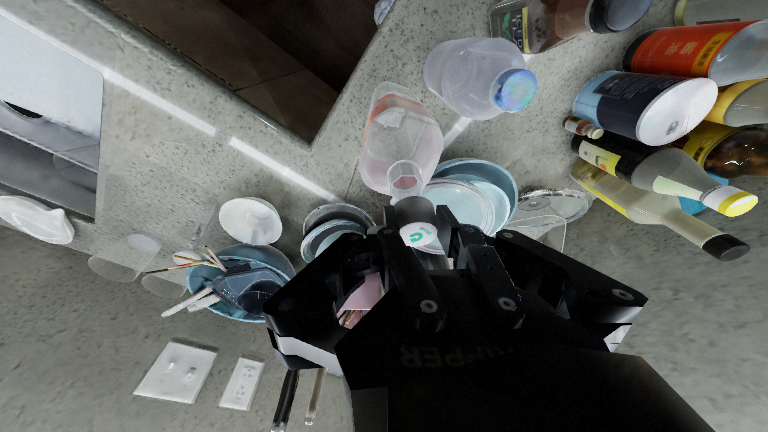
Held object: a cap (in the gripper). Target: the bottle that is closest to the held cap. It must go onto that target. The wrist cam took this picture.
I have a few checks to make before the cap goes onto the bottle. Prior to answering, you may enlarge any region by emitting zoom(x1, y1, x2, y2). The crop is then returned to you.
zoom(340, 150, 450, 260)
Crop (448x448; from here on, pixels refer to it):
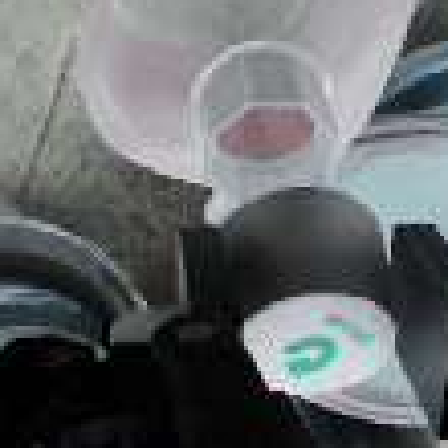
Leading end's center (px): (294, 248)
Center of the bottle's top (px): (271, 160)
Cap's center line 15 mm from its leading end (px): (304, 311)
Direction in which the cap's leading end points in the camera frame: [-0.04, -0.75, 0.66]
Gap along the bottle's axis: 20.1 mm
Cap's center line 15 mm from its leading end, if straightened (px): (304, 297)
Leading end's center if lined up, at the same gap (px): (282, 214)
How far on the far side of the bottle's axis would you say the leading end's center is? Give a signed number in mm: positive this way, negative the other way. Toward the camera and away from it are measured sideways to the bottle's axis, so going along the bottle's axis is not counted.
8.1
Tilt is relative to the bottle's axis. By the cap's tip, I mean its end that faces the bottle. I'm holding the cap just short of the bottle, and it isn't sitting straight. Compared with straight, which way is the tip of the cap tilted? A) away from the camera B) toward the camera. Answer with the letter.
B
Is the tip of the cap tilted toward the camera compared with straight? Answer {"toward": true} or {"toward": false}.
{"toward": true}
